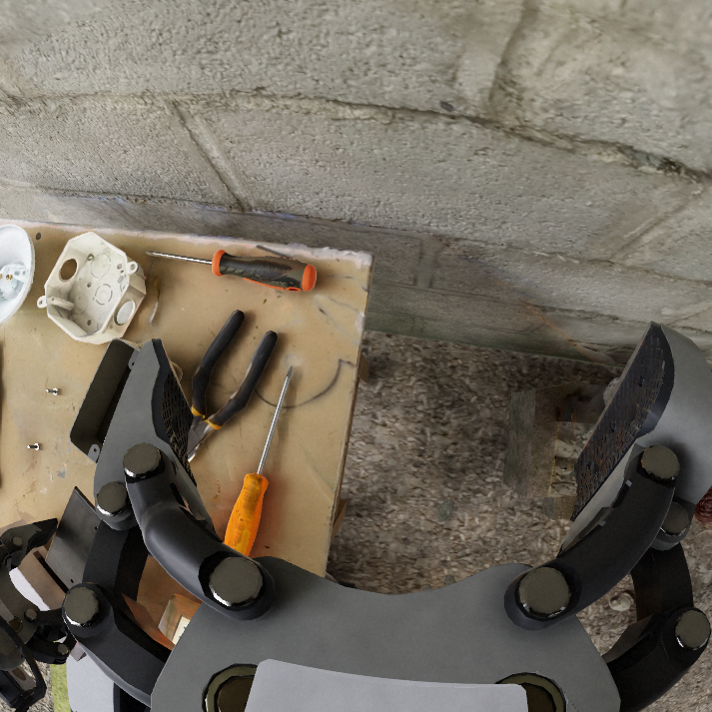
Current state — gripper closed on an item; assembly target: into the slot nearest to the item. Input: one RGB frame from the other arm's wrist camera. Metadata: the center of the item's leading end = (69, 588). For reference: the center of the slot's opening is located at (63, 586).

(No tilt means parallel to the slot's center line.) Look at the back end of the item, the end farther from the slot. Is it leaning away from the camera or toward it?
Away
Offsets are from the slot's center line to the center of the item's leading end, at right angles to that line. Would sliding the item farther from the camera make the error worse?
No
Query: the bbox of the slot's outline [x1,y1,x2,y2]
[37, 556, 91, 617]
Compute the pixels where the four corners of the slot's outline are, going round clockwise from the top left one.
(37, 558), (41, 556), (91, 614), (87, 617)
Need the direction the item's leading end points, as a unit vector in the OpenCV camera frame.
[-0.59, 0.80, 0.09]
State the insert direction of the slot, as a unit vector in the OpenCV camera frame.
[-0.61, 0.78, 0.12]
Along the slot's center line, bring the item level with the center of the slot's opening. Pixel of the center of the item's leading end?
(66, 592)
